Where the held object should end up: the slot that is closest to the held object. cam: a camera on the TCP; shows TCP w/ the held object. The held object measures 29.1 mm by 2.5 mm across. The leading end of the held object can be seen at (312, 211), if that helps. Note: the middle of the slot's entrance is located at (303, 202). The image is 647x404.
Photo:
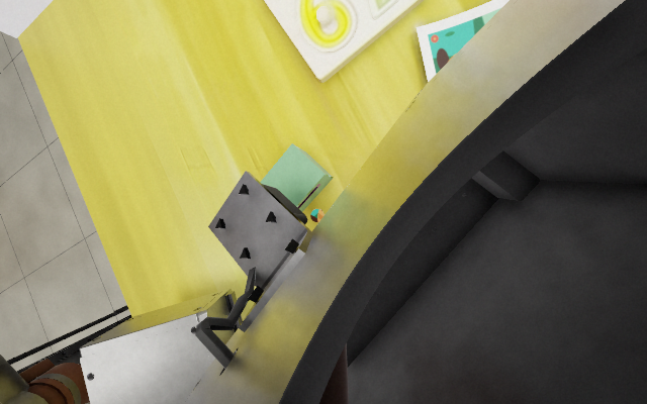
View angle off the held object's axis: 89°
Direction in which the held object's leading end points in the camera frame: [-0.80, -0.60, 0.00]
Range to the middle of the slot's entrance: 17.0 cm
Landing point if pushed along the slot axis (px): (302, 201)
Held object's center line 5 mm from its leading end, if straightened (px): (317, 216)
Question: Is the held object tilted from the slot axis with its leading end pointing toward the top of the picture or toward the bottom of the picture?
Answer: Down
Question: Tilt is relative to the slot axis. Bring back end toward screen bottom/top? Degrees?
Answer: Toward screen bottom, 7°
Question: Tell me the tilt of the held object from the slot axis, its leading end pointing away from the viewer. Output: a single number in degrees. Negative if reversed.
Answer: -7
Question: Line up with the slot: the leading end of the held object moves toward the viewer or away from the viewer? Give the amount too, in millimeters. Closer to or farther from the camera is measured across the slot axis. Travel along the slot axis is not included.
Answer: Can't tell exactly from this view: somewhere between 7 mm toward and 9 mm away. I'd look again from closer, or from another side.
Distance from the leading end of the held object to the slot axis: 5 mm
